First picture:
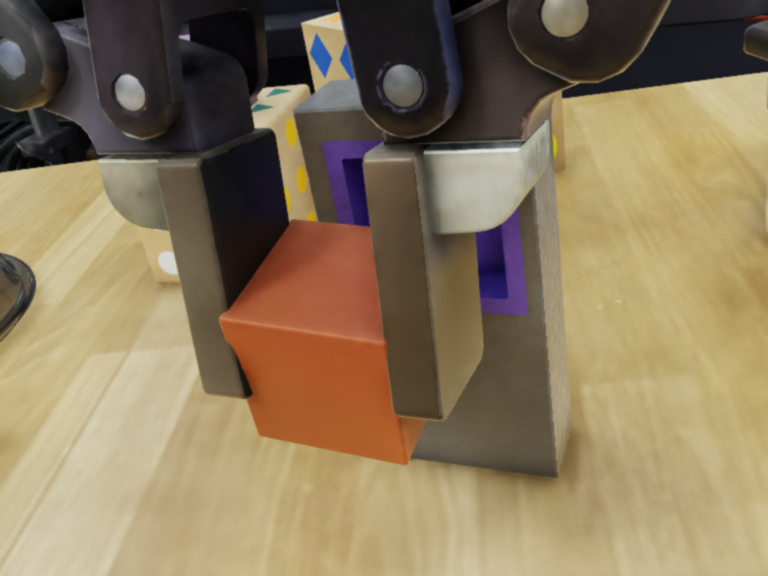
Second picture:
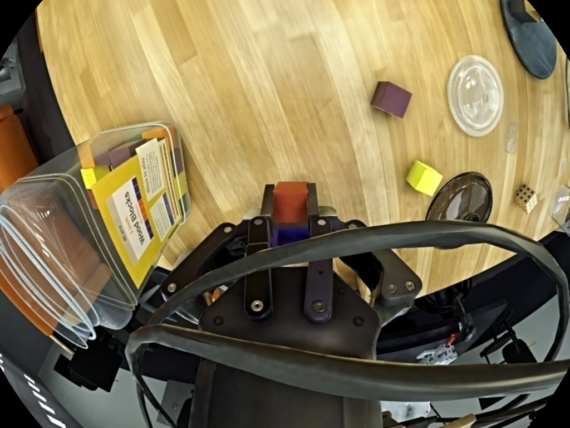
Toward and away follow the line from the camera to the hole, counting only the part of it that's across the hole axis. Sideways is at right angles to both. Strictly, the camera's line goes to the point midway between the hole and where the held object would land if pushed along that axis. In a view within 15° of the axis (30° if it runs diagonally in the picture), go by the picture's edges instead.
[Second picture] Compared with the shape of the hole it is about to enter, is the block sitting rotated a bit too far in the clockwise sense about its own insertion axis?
Yes
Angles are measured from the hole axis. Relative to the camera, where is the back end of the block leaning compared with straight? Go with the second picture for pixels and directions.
Away from the camera
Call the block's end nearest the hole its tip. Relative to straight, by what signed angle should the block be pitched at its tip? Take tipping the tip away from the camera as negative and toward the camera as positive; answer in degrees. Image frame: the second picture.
-8°
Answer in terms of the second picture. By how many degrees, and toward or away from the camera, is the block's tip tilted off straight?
8 degrees, toward the camera.
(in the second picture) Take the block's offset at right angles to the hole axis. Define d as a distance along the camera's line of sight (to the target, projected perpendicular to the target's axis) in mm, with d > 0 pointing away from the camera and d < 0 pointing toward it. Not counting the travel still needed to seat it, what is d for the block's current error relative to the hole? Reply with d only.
-2.6
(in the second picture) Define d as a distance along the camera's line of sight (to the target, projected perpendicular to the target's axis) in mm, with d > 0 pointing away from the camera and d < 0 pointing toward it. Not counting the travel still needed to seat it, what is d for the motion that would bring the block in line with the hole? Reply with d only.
2.6
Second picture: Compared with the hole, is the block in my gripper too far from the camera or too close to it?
It's too close to the camera.
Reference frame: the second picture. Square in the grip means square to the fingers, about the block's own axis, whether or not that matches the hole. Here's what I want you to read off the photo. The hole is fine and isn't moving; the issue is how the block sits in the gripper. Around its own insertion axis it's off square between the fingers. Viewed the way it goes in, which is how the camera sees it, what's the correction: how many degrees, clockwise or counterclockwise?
5 degrees counterclockwise
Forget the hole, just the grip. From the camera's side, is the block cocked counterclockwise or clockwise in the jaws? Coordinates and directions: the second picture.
clockwise
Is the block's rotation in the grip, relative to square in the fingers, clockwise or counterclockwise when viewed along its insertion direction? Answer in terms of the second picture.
Clockwise
